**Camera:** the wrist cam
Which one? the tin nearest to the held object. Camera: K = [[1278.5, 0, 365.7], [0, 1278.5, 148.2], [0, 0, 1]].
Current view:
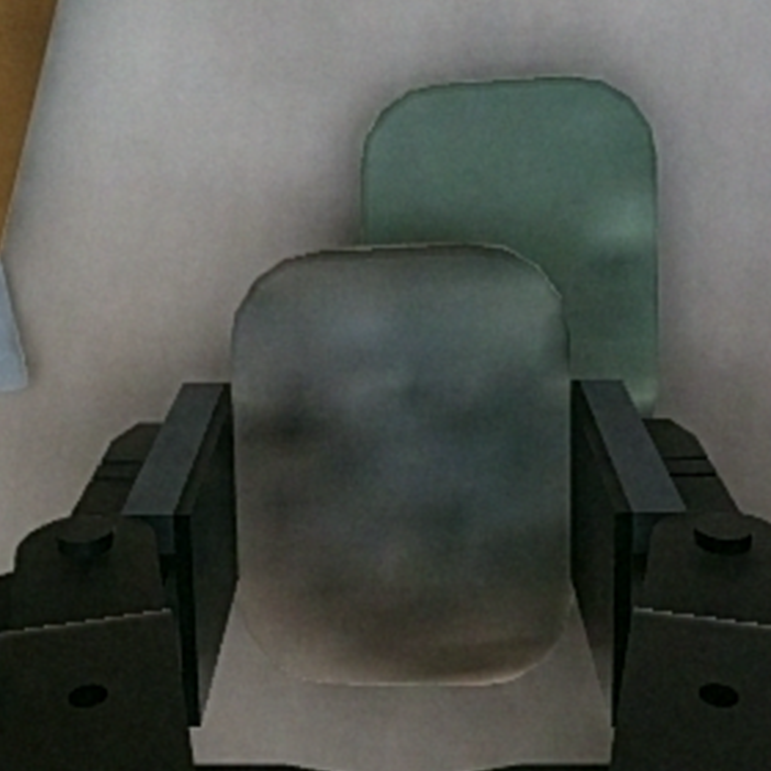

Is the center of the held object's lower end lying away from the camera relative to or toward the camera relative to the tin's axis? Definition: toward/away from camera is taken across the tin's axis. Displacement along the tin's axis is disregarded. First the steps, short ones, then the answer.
Leading end at [400, 461], tin at [512, 279]
Gap along the axis ≈ 20.6 mm
Pushed straight on, it lands at [398, 402]
Its miss has a component of 99.5 px away from the camera
Scale that way ≈ 7.28 px/mm
Offset = 99.5 / 7.28 = 13.7 mm
Final answer: away
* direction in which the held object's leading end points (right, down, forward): [0.03, -0.14, 0.99]
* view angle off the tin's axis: 15 degrees
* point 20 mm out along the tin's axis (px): [529, 322]
